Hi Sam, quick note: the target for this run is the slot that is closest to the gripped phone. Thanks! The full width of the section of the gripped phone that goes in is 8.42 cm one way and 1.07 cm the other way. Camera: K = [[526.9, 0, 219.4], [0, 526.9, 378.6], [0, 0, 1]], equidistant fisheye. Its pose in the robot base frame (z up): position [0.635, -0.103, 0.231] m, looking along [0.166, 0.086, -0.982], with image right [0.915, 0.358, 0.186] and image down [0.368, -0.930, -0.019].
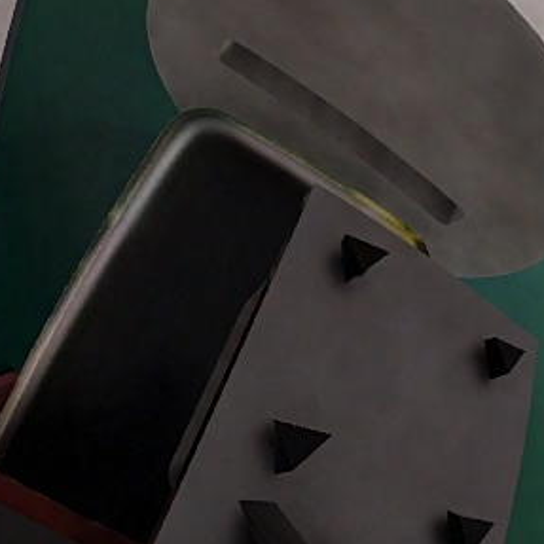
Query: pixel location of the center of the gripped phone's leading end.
(318, 174)
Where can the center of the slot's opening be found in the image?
(345, 131)
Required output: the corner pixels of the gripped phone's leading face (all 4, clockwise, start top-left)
(209, 100), (428, 237), (409, 246), (202, 118)
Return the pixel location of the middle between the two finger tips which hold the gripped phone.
(153, 496)
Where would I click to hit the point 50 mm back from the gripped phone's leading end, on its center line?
(240, 327)
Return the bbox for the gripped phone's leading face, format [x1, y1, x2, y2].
[202, 100, 428, 246]
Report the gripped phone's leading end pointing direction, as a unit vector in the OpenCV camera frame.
[0.45, -0.89, 0.13]
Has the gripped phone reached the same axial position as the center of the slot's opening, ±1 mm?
no
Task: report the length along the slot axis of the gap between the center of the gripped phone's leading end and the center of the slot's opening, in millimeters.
17 mm
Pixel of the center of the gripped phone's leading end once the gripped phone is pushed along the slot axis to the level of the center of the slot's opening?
(343, 135)
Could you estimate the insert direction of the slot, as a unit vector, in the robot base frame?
[0.19, 0.98, 0.00]
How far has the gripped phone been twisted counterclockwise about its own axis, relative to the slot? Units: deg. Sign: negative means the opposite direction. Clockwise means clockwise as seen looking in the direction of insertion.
0
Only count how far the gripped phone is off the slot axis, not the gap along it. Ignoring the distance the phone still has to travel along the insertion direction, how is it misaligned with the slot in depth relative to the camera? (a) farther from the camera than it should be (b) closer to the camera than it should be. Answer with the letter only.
a
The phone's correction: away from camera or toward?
Toward the camera.
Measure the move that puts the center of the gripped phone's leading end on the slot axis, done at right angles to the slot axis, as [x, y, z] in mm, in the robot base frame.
[-0.6, 0.1, 2.2]
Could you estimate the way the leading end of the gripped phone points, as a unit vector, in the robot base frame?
[0.10, 0.99, -0.03]
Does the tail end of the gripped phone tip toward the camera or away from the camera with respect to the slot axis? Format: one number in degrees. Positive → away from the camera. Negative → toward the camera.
-1
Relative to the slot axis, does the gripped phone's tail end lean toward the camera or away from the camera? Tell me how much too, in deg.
toward, 1 degree
